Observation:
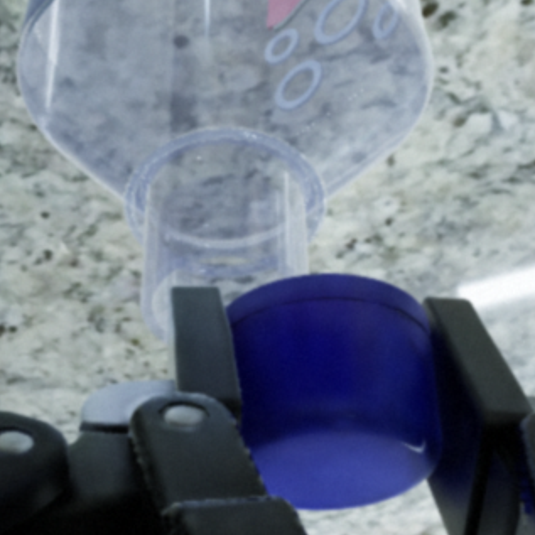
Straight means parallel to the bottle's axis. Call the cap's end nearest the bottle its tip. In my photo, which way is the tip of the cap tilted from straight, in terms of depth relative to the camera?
Toward the camera

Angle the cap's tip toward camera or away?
away

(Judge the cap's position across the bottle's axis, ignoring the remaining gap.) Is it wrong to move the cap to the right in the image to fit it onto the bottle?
Yes

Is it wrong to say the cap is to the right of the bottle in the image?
No
